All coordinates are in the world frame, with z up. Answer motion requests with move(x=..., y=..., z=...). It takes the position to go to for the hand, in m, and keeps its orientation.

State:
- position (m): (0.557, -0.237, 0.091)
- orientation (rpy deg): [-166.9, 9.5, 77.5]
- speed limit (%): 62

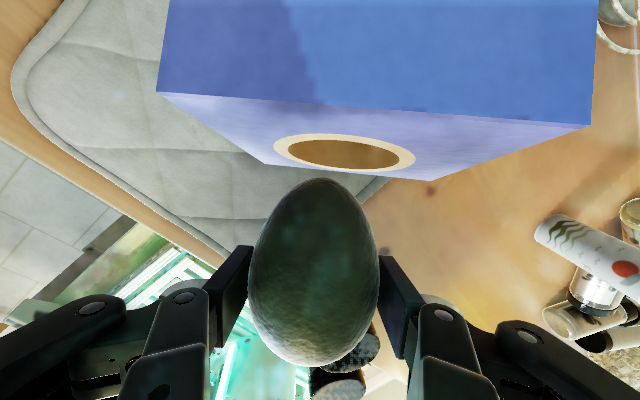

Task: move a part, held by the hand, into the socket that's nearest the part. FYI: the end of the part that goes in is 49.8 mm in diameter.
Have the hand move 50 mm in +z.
move(x=0.557, y=-0.237, z=0.141)
